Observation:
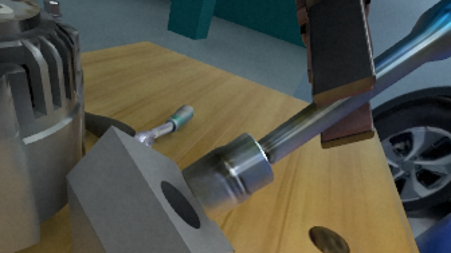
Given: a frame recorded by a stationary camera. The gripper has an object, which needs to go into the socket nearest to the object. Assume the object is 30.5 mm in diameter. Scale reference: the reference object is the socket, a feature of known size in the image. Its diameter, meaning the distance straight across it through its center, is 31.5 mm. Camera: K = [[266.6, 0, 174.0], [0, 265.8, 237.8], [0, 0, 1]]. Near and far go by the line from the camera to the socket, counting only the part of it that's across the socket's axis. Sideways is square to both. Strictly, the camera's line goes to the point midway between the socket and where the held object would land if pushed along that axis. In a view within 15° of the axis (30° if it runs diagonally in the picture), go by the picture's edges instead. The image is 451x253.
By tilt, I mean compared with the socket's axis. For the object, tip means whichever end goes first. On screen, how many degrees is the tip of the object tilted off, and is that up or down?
7°, up
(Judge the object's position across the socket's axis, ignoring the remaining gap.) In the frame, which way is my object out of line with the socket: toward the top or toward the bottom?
bottom
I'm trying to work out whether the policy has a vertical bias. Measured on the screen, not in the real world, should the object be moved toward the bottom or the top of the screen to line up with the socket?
Top
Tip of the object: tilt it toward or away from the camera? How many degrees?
Away, 7°
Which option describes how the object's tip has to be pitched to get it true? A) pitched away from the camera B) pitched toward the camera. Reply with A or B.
A
